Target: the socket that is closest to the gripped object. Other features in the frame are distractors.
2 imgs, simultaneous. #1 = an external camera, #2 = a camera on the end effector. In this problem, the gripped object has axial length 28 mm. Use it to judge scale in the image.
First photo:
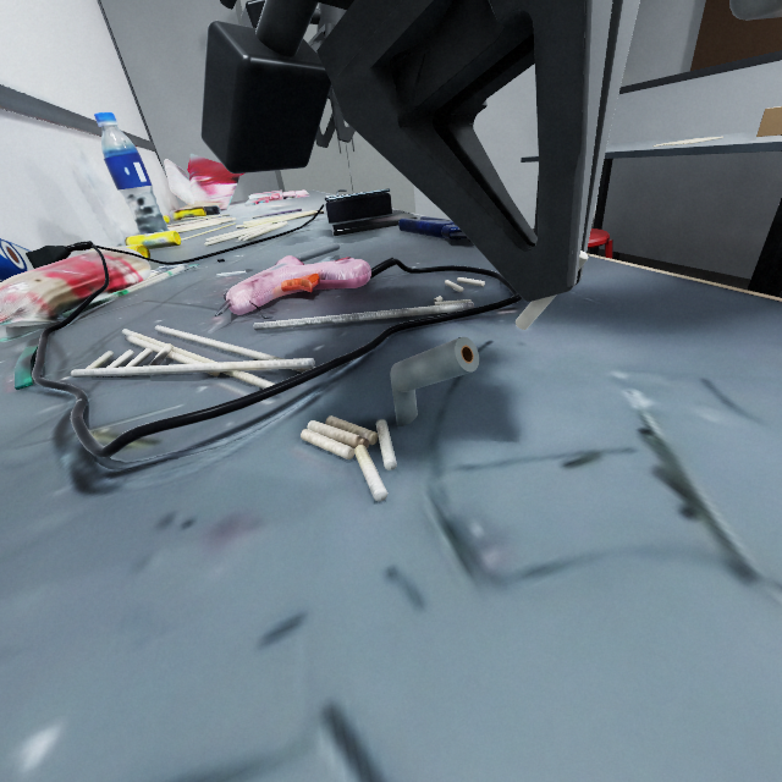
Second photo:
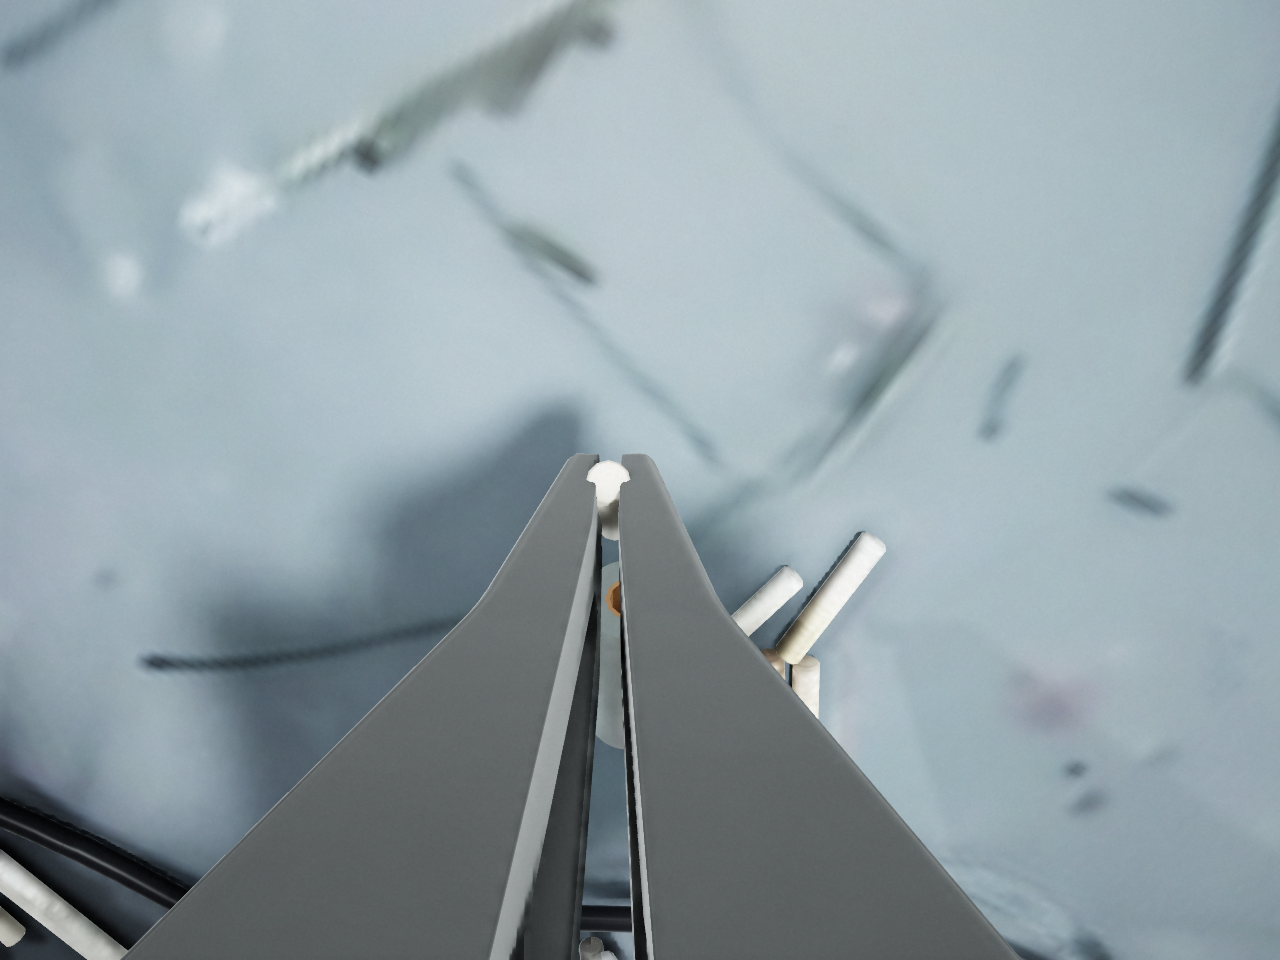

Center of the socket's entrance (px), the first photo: (467, 354)
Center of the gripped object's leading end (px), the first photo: (520, 325)
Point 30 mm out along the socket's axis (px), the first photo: (541, 328)
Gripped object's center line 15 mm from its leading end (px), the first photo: (550, 290)
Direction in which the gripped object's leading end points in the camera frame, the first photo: [-0.35, 0.58, 0.74]
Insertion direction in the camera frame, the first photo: [-0.62, 0.20, 0.76]
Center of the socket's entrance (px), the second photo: (629, 598)
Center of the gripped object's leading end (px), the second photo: (614, 523)
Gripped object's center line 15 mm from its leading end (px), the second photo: (611, 503)
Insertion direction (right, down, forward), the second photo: [-0.02, 0.61, 0.79]
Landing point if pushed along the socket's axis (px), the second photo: (615, 615)
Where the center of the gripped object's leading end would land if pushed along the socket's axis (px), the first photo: (466, 345)
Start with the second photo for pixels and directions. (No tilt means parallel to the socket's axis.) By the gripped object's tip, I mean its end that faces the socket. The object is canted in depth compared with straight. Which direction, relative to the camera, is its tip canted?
Away from the camera
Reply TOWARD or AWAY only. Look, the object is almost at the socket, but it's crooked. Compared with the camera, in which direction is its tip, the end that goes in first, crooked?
AWAY
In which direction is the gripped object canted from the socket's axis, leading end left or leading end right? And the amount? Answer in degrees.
1.0 degrees right
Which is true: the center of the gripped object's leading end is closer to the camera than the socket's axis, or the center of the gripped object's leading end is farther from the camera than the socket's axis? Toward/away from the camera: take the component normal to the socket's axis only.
Closer
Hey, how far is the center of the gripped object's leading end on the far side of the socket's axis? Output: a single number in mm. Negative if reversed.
-2.8
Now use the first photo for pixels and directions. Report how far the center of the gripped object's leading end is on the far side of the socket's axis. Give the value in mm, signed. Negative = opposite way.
1.5
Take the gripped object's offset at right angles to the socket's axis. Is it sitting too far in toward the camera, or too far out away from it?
Too far out away from it
